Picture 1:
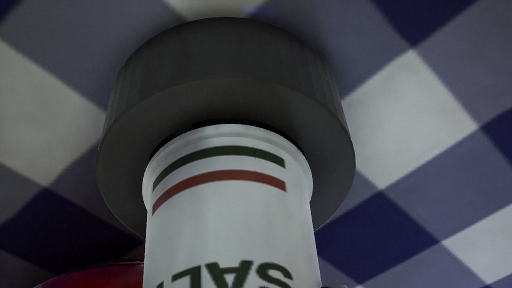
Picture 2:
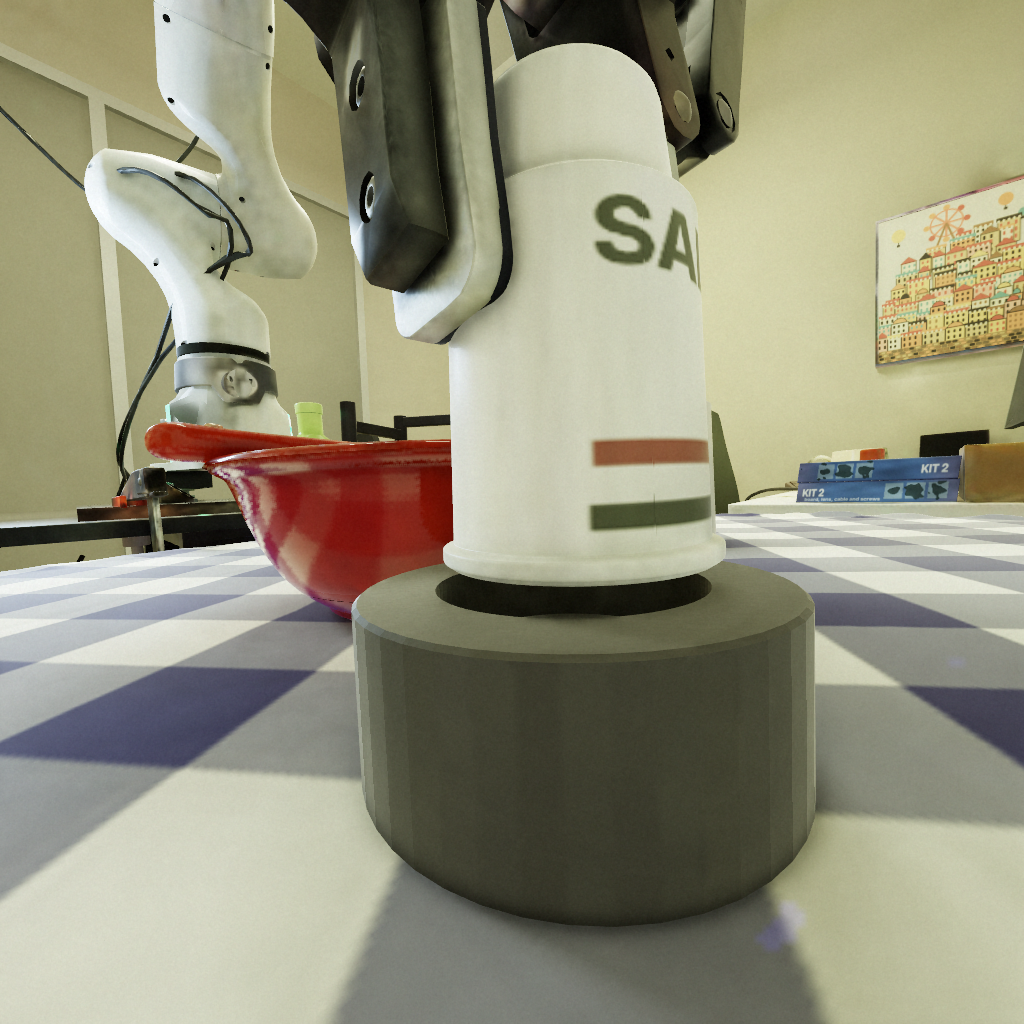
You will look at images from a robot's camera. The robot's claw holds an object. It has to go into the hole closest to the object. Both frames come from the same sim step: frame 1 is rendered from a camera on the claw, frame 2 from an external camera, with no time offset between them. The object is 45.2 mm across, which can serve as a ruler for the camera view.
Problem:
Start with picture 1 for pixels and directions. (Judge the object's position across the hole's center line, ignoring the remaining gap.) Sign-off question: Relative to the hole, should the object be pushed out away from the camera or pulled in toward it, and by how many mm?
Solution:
Out away from the camera, 2.7 mm

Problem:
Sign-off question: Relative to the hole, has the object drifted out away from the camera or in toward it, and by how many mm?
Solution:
In toward the camera, 2.7 mm

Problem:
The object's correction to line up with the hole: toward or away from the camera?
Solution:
Away
